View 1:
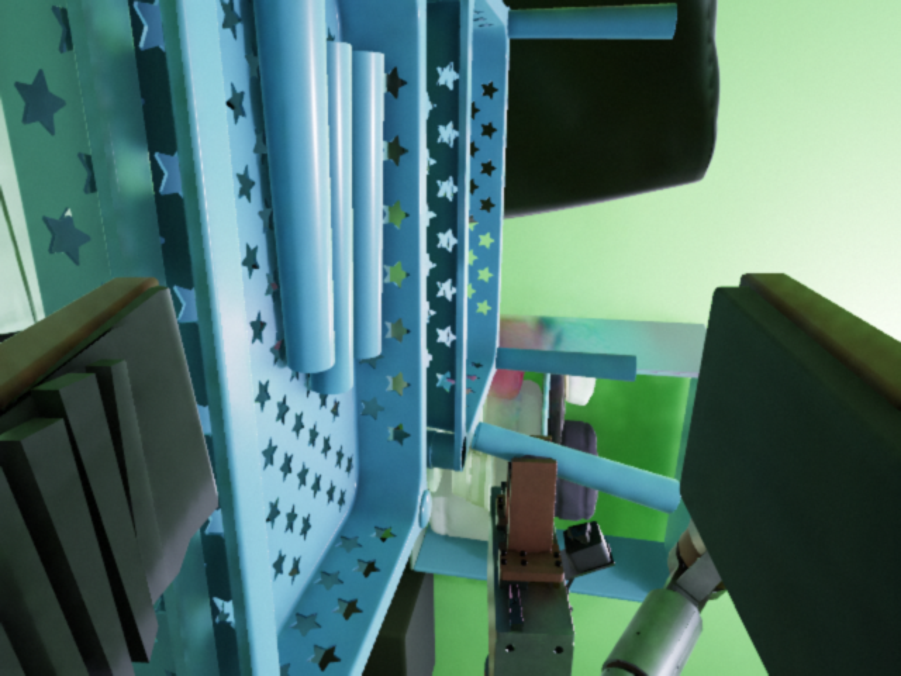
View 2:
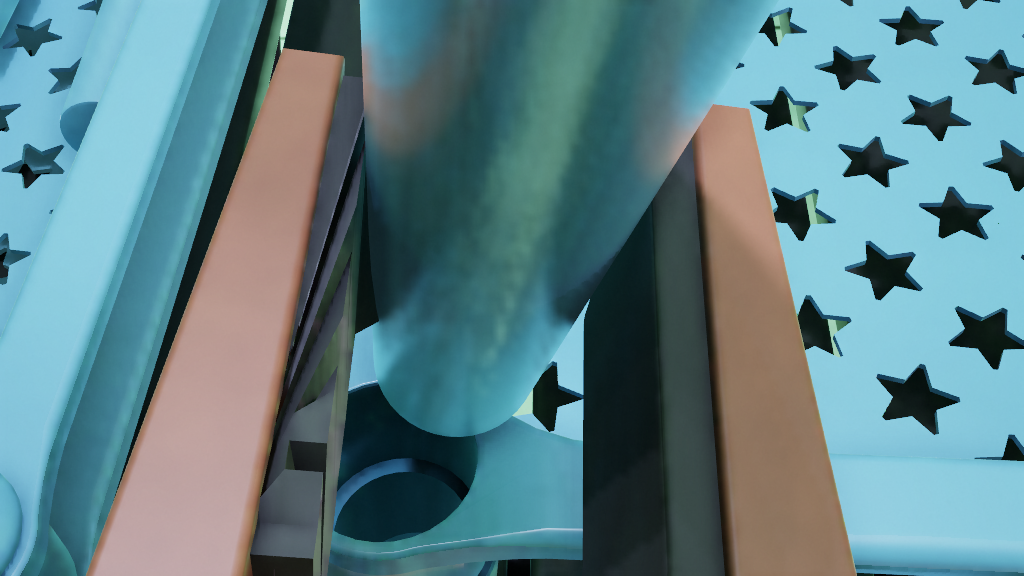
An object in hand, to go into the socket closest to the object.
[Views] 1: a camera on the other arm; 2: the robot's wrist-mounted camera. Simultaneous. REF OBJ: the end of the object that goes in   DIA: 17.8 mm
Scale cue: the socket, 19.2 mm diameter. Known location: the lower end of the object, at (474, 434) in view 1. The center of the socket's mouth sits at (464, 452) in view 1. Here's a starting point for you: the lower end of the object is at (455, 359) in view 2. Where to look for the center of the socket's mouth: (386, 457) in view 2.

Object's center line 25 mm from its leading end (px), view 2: (476, 282)
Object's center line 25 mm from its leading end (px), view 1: (513, 446)
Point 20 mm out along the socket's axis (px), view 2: (364, 350)

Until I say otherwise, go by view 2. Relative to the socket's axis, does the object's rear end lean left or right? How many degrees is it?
4 degrees right

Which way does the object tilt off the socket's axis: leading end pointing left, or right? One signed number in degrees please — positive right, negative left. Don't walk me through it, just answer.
-4

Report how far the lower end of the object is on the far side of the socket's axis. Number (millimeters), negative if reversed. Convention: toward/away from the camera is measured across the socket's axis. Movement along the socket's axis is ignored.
7.5

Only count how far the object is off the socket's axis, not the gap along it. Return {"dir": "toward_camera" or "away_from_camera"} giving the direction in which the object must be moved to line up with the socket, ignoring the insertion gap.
{"dir": "toward_camera"}

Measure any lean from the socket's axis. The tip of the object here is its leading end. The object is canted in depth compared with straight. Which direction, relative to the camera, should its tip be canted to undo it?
Toward the camera

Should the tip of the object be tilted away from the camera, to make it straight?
No
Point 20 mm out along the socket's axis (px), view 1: (496, 456)
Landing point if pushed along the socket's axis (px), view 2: (457, 386)
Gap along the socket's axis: 5.3 mm
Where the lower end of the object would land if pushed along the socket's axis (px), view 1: (466, 433)

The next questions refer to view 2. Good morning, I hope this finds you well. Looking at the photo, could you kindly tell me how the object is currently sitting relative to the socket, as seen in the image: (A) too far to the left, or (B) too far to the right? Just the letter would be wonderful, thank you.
B
